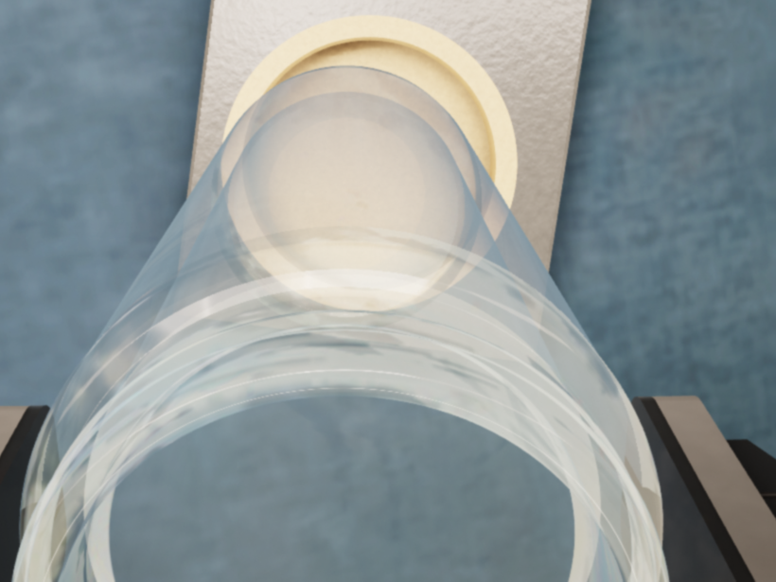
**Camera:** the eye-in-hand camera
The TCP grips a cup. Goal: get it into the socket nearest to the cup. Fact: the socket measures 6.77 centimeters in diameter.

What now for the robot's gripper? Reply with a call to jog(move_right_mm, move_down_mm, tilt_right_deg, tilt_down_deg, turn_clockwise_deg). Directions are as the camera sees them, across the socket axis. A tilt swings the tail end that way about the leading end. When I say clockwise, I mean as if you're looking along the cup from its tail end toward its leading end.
jog(5.8, -6.9, -1, -9, 0)
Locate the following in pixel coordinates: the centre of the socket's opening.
[369, 165]
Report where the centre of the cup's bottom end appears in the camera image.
[346, 194]
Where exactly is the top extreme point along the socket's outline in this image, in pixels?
[369, 36]
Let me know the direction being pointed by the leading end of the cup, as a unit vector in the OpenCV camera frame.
[-0.01, -0.24, 0.97]
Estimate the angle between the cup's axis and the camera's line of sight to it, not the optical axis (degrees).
12.9
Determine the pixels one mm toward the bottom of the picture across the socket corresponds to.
3.7
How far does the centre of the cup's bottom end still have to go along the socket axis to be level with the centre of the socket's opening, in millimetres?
Can't tell exactly from nearly end-on: roughly 7 to 37 mm. A look from the side would help.
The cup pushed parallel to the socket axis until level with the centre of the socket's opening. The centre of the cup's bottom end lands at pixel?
[347, 190]
